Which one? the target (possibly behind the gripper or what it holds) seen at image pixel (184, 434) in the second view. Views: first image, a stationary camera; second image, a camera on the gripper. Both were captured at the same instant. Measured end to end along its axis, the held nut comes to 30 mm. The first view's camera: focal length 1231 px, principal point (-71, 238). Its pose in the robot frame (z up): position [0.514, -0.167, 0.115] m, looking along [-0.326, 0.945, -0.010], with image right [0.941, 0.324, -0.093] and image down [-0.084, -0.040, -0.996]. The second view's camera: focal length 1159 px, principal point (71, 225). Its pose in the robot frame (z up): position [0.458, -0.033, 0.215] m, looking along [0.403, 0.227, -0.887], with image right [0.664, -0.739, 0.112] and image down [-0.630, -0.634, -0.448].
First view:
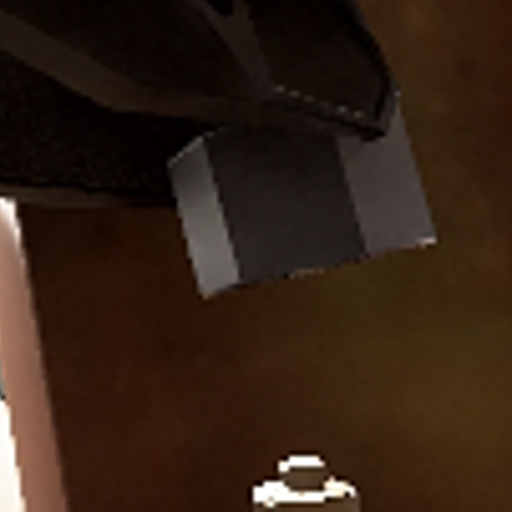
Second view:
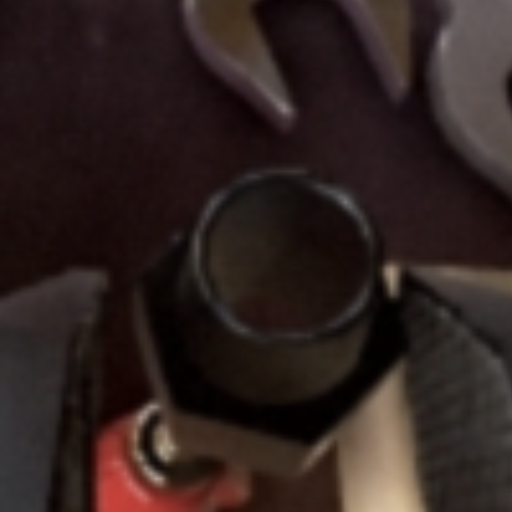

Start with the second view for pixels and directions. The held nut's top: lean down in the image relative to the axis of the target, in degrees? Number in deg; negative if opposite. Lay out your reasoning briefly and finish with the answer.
Lower end at (255, 360)
30 mm back along its center line: (289, 254)
If it were straight, that would be at (352, 227)
The difference has a component of 27.2 px down in the image
At about 11.66 px/mm, that's 27.2 / 11.66 = 2.3 mm
Its top leans asin(2.3 / 30) = 4° that way, so its lower end points up in the image
Final answer: 4

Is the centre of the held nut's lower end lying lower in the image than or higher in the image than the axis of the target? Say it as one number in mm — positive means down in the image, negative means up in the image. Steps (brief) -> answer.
Lower end at (255, 360), target at (184, 434)
Gap along the axis ≈ 20.9 mm
Pushed straight on, it lands at (210, 421)
Its miss has a component of 13.2 px up in the image
Scale that way ≈ 8.35 px/mm
Offset = 13.2 / 8.35 = 1.6 mm
Final answer: -1.6

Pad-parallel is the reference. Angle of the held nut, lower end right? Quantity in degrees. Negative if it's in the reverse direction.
0

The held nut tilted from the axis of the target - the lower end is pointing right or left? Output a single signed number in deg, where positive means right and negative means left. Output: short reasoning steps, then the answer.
Lower end at (255, 360)
30 mm back along its center line: (289, 254)
If it were straight, that would be at (352, 227)
The difference has a component of 64.3 px left
At about 12.56 px/mm, that's 64.3 / 12.56 = 5.1 mm
Its top leans asin(5.1 / 30) = 10° that way, so its lower end points right
Final answer: 10
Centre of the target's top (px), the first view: (301, 461)
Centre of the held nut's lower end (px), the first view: (315, 270)
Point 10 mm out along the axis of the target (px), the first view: (293, 371)
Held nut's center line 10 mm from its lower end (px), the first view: (291, 180)
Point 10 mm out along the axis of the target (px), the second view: (202, 407)
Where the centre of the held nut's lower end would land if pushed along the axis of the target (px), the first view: (332, 463)

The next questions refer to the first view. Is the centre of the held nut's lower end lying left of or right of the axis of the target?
Right

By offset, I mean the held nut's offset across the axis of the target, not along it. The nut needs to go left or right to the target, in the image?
Left
